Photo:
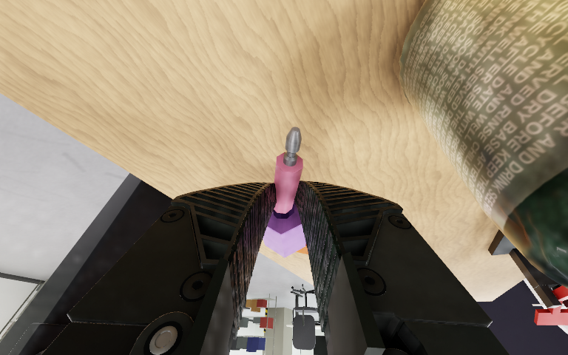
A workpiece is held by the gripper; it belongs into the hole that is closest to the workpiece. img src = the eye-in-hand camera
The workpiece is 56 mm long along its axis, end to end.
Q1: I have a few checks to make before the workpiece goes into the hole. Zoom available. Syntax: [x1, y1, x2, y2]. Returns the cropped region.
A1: [230, 140, 330, 240]
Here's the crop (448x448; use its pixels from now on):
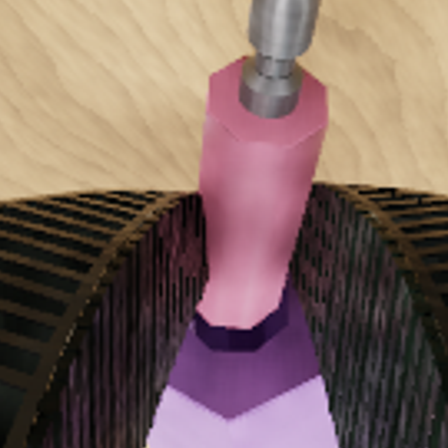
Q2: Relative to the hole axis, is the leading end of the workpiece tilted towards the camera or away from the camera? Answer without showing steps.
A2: Away
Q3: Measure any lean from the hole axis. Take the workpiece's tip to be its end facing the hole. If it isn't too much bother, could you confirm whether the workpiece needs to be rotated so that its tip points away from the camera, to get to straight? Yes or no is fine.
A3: No
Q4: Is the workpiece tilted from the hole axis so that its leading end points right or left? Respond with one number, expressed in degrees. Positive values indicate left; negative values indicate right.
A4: 8
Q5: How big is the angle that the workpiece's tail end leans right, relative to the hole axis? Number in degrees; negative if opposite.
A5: 8
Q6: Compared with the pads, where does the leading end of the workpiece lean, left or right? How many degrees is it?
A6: Left, 3°
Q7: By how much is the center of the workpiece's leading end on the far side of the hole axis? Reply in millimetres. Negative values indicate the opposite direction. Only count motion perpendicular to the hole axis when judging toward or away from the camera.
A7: 0
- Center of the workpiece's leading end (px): (233,287)
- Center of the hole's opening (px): (236,305)
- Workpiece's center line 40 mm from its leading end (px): (270,84)
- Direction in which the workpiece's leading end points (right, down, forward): [-0.10, 0.60, 0.79]
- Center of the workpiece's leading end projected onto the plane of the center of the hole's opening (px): (235,303)
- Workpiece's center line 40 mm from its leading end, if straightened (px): (208,65)
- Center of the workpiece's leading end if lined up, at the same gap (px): (234,289)
